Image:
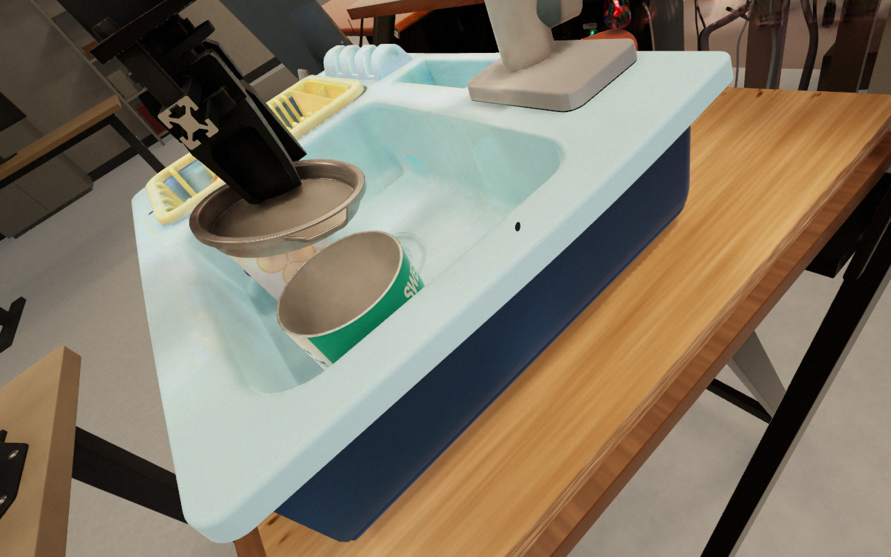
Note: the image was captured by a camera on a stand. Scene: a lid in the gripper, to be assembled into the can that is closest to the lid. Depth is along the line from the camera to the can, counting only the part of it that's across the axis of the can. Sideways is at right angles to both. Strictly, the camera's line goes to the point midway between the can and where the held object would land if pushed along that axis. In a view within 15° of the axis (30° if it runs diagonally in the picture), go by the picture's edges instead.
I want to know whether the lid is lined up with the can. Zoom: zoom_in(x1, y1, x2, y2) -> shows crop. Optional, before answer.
zoom_in(160, 130, 430, 400)
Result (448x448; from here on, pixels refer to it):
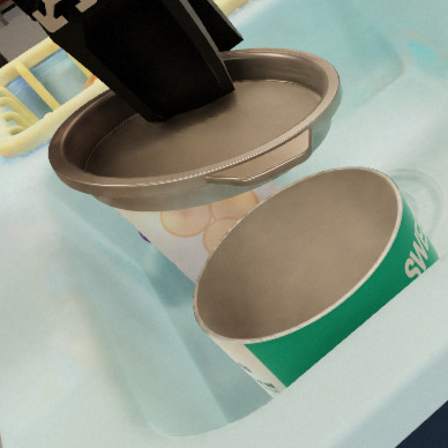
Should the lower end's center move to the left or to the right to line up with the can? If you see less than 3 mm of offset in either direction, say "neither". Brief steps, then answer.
Lower end at [211, 141], can at [295, 245]
Gap along the axis ≈ 34.6 mm
Pushed straight in, it lands at [294, 245]
Its miss has a component of 0.2 px to the left
Scale that way ≈ 4.0 px/mm
Offset = 0.2 / 4.0 = 0.0 mm
Final answer: neither
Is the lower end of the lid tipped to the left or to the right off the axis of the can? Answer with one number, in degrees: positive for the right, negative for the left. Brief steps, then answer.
Lower end at [211, 141]
10 mm back along its center line: [195, 101]
If it were straight, that would be at [183, 106]
The difference has a component of 12.8 px to the right
At about 4.75 px/mm, that's 12.8 / 4.75 = 2.7 mm
Its rear end leans asin(2.7 / 10) = 16° that way, so its lower end points to the left
Final answer: -16
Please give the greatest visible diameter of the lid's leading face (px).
255
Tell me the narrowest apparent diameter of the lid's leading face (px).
107
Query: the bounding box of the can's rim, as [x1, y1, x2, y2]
[196, 168, 396, 338]
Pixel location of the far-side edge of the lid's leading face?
[182, 102]
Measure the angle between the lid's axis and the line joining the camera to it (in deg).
65
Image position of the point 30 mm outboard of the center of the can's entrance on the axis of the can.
[224, 157]
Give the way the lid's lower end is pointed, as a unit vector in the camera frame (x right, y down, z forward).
[0.12, 0.78, 0.61]
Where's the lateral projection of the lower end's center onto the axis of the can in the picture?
[212, 142]
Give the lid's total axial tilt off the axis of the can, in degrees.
16
